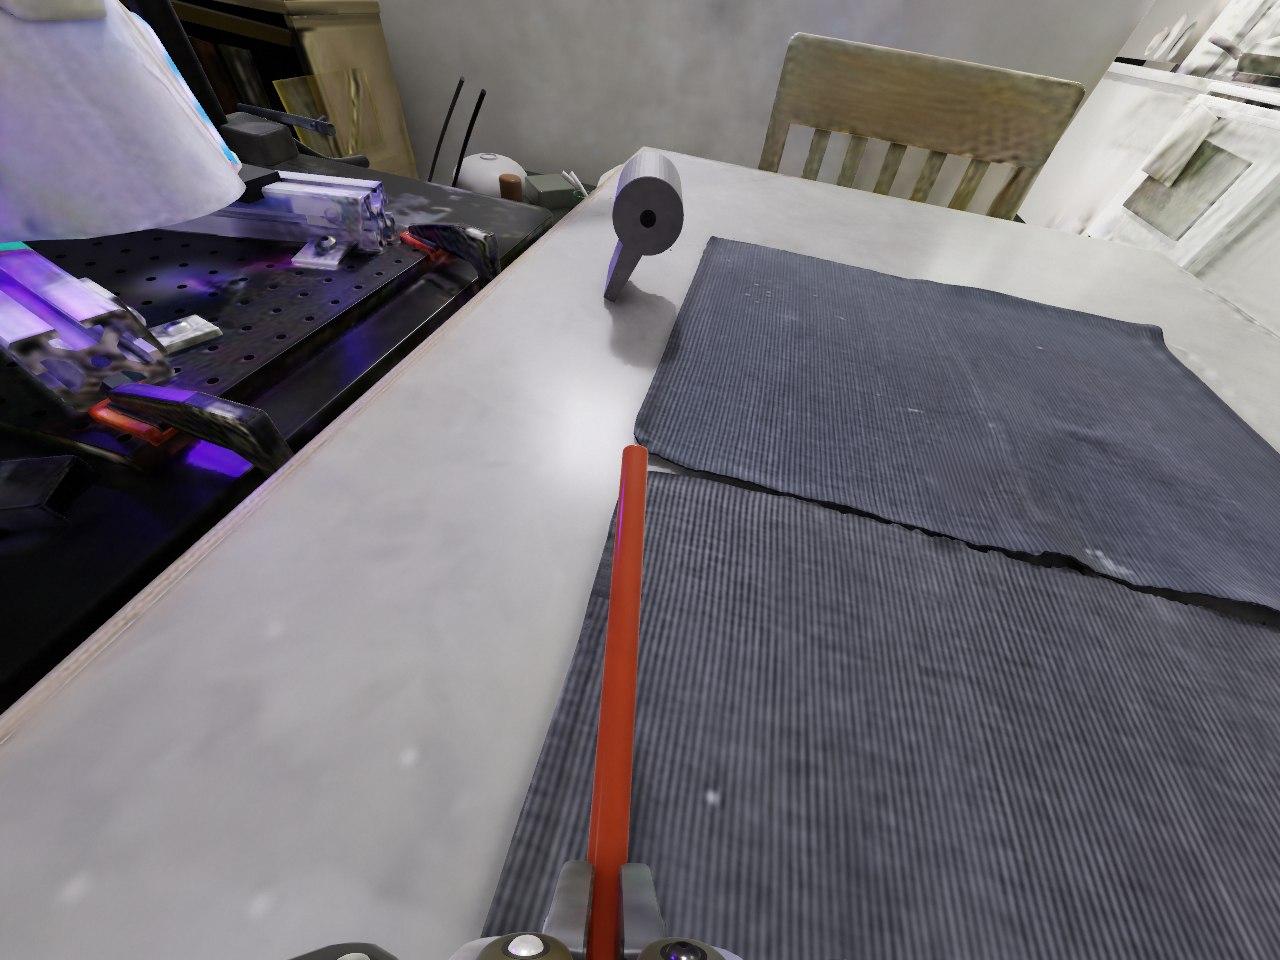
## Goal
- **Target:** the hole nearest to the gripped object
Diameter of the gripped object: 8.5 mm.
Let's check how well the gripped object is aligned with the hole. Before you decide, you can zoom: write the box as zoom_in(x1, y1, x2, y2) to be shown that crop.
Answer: zoom_in(450, 90, 970, 610)
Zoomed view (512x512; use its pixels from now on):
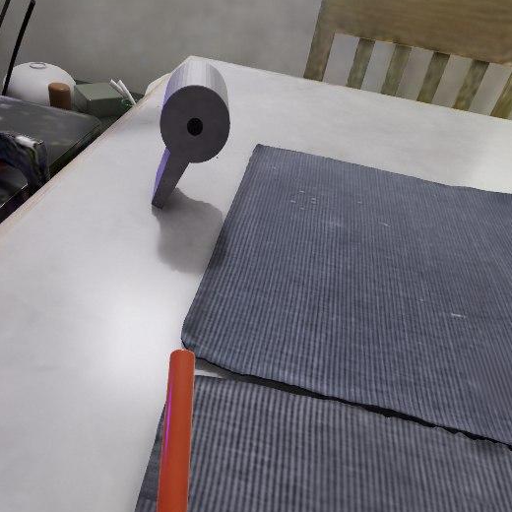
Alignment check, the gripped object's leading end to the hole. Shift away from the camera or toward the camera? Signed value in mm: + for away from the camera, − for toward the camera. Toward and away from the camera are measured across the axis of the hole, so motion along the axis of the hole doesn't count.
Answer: +6.3
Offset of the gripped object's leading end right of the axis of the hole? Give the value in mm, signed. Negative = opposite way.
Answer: 0.0
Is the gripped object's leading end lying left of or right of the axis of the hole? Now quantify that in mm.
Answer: 0.0 mm
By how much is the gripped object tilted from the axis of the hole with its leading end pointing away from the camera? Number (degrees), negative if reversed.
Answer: -10
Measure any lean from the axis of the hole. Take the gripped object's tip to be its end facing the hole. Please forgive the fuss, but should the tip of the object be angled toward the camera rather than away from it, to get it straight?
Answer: No
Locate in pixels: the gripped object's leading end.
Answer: (182, 356)
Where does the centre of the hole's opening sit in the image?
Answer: (194, 126)
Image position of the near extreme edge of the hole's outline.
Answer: (195, 117)
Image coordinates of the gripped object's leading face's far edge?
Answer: (182, 362)
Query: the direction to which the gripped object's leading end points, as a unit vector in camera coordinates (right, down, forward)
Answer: [0.05, -0.86, 0.50]
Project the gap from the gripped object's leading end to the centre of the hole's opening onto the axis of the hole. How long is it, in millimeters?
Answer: 228.5 mm
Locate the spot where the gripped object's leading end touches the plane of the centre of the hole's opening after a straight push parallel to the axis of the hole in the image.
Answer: (195, 116)
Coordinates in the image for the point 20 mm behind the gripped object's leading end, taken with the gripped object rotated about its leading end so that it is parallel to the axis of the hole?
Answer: (180, 403)
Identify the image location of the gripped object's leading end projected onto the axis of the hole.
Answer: (181, 368)
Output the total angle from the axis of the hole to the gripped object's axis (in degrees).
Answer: 10°
